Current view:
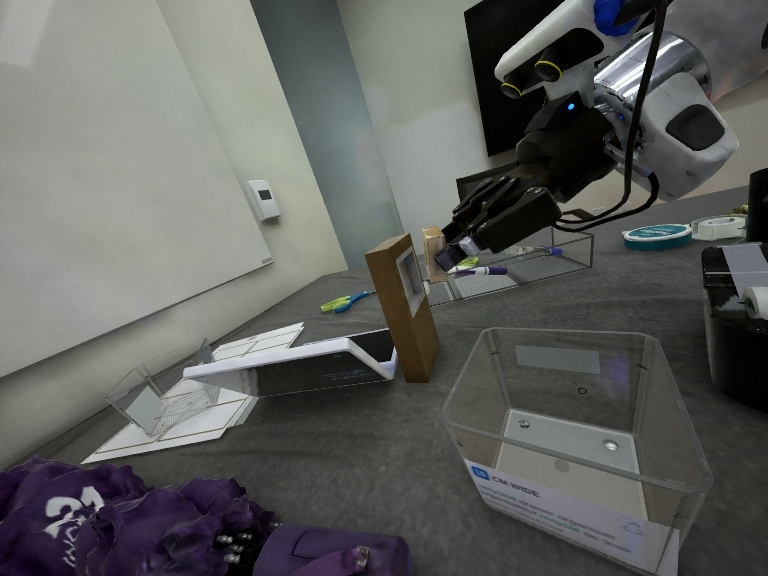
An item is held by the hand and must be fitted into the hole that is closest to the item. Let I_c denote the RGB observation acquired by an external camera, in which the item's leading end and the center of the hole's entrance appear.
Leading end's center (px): (425, 255)
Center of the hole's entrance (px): (412, 279)
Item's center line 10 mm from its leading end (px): (434, 253)
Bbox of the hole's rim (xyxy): [398, 250, 423, 311]
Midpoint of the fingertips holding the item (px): (434, 257)
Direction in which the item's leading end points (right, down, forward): [-0.98, 0.14, 0.10]
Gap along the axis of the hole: 18 mm
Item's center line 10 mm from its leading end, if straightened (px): (434, 253)
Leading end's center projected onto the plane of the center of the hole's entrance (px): (410, 258)
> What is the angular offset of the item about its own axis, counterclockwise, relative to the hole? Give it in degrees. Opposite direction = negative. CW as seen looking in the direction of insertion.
5.8
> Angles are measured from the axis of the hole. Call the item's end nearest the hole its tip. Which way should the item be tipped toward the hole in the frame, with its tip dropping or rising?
dropping
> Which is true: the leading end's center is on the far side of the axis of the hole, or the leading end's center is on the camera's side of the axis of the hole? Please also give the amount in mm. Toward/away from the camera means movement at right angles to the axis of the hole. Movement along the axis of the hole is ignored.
Can't tell exactly from this view: probably between 2 mm to the camera's side and 13 mm to the far side. I'd look again from closer, or from another side.
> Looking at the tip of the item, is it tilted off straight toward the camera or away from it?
Toward
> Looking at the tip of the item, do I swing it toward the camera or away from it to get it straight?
Away
